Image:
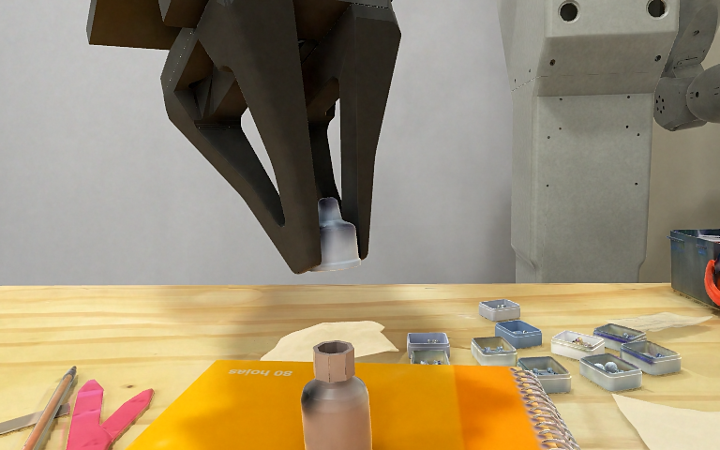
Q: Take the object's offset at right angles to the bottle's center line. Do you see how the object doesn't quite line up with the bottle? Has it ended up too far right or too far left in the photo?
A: It's ended up too far right.
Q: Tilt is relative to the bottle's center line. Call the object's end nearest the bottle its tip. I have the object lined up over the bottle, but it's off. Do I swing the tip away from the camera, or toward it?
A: Away from the camera.
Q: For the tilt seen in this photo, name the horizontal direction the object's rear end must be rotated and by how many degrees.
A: Right, 4°
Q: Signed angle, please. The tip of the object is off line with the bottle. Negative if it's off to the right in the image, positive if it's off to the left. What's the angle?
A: -4°
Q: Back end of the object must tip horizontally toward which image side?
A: Right
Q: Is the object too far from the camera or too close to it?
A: Too far from the camera, by 8.5 mm.
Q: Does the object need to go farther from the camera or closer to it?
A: Closer to the camera, by 8.5 mm.
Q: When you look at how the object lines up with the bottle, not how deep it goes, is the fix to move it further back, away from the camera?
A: No
